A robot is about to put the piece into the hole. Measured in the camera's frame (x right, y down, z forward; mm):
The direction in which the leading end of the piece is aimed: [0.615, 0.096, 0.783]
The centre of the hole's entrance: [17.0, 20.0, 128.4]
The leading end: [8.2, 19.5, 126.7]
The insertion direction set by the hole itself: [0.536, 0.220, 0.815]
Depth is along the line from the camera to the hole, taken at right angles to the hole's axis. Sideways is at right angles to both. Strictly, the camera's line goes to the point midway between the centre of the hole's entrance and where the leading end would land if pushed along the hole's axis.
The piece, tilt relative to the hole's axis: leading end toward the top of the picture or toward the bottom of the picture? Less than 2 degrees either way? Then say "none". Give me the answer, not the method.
Up
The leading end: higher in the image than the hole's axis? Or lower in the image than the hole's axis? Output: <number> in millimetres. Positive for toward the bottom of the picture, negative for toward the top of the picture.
1.4
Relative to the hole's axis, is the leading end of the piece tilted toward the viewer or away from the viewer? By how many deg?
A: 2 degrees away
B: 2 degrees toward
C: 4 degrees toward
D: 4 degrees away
C
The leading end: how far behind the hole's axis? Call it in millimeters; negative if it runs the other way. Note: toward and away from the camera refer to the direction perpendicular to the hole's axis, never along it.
6.4
